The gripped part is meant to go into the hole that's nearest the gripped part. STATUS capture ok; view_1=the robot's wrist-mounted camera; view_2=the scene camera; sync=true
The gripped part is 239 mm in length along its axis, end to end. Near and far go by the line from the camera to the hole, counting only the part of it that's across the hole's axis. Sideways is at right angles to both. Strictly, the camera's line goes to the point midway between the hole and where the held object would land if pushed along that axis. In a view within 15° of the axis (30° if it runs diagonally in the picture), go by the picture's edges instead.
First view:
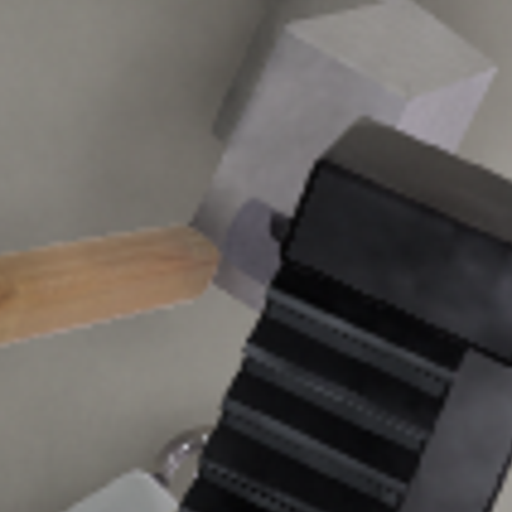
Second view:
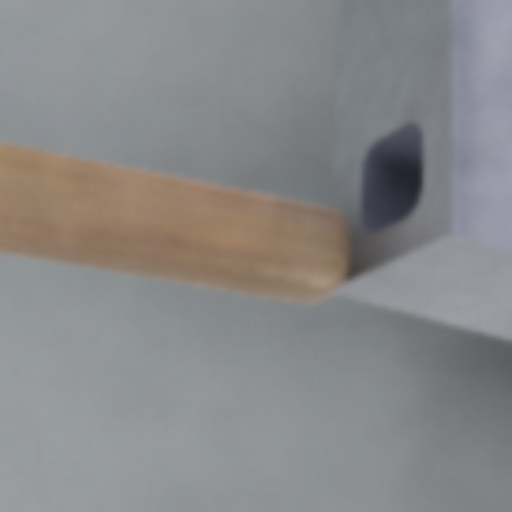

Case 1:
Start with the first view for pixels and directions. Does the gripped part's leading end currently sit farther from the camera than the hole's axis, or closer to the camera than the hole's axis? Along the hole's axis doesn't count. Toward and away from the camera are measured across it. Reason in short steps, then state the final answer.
The first view: leading end at [195, 259], hole at [262, 243]
The second view: leading end at [337, 259], hole at [391, 178]
Let g be the gap along the axis, d the offset away from the first view's camera, and s the offset downward in the first view
s ≈ -1.5 mm
In the first view it looks 7.8 mm out along the axis: 0.42 g + 0.91 d + 0.01 s = 7.8
In the second view it looks 2.3 mm out along the axis: 0.84 g + 0.07 d - 0.54 s = 2.3
Solving: g = 1.1 mm, d = 8.1 mm
So: farther

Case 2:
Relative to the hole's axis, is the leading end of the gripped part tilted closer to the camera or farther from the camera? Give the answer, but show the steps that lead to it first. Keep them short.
Leading end at [195, 259]
20 mm back along its center line: [91, 281]
If it were straight, that would be at [116, 296]
The difference has a component of 18.5 px farther from the camera
At about 8.22 px/mm, that's 18.5 / 8.22 = 2.3 mm
Its back end leans asin(2.3 / 20) = 7° that way, so its leading end points closer to the camera
So: closer

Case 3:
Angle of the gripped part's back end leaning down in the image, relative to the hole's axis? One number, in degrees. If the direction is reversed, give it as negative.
-7
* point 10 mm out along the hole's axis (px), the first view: [227, 259]
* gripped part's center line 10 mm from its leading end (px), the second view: [227, 239]
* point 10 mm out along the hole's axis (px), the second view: [292, 146]
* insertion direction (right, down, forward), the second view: [0.80, 0.31, 0.51]
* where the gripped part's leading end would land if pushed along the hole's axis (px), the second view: [347, 262]
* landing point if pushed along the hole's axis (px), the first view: [199, 258]

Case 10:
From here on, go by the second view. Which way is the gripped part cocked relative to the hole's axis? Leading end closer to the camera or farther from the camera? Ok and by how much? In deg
8° closer
